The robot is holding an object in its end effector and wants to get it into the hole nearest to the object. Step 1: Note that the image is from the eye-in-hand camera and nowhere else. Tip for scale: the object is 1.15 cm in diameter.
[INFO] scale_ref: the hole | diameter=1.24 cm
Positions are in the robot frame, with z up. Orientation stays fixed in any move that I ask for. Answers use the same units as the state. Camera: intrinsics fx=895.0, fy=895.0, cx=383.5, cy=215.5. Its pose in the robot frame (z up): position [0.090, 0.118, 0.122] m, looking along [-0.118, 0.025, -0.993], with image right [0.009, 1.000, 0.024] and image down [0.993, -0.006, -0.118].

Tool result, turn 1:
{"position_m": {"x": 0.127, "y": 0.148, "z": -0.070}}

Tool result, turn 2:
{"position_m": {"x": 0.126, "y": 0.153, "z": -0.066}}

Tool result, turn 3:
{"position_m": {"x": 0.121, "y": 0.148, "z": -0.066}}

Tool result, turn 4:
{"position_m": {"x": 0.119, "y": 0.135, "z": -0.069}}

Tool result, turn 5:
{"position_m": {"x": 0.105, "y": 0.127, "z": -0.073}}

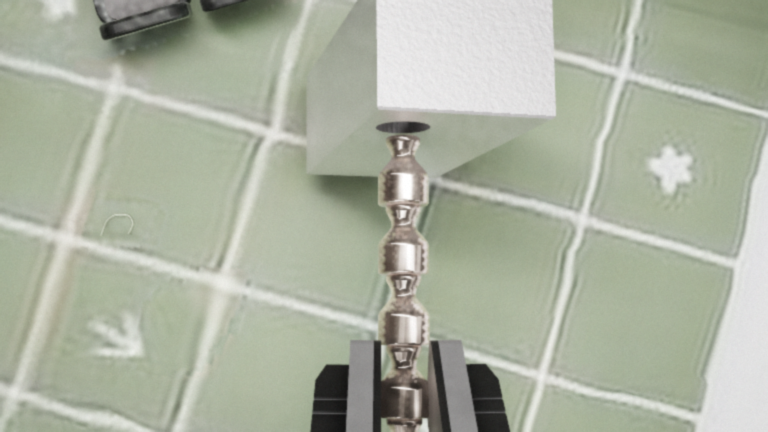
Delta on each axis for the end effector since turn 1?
{"x": -0.022, "y": -0.021, "z": -0.003}
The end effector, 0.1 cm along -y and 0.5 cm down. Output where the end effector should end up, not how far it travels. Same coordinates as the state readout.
{"x": 0.105, "y": 0.126, "z": -0.078}
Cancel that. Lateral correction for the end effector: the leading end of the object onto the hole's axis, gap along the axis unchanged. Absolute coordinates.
{"x": 0.105, "y": 0.127, "z": -0.068}
